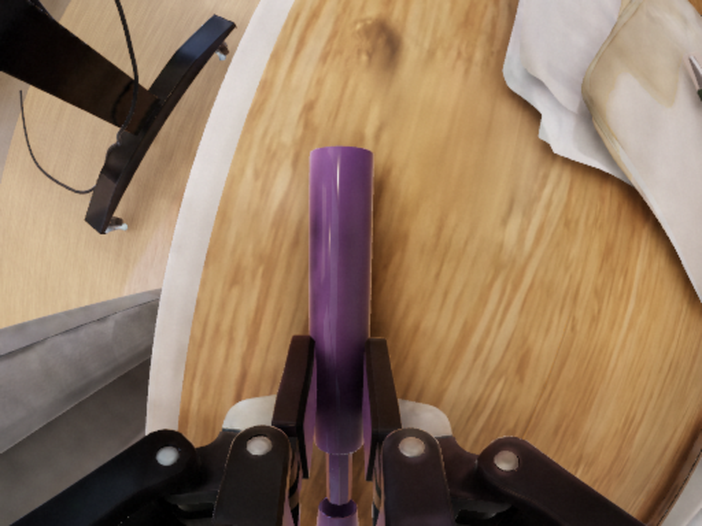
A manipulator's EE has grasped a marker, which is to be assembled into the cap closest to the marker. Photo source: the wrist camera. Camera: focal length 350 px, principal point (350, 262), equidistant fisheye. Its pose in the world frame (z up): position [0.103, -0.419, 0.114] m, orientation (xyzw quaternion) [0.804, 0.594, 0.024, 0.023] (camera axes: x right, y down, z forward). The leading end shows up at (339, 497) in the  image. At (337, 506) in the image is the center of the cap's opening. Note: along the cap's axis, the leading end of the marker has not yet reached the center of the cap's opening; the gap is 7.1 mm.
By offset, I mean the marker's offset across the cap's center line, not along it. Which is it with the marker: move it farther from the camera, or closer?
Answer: Move it farther from the camera, 2.0 mm.

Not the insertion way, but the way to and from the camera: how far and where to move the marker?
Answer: 2.0 mm farther from the camera

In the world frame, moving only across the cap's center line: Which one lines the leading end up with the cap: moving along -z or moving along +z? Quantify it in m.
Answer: 0.0020 m -z

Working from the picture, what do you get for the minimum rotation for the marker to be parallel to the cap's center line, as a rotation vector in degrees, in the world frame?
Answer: [0, -1, -1]

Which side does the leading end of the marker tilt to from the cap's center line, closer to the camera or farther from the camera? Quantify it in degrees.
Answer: 1° farther

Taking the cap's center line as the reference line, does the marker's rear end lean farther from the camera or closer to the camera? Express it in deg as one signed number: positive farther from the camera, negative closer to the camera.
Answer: -1

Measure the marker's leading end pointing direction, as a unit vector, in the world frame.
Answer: [0.95, -0.31, -0.02]

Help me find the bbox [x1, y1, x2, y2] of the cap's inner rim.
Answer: [320, 495, 355, 518]

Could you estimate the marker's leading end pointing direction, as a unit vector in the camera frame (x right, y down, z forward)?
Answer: [-0.01, 1.00, 0.08]

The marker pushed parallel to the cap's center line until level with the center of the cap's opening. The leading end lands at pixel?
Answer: (338, 510)
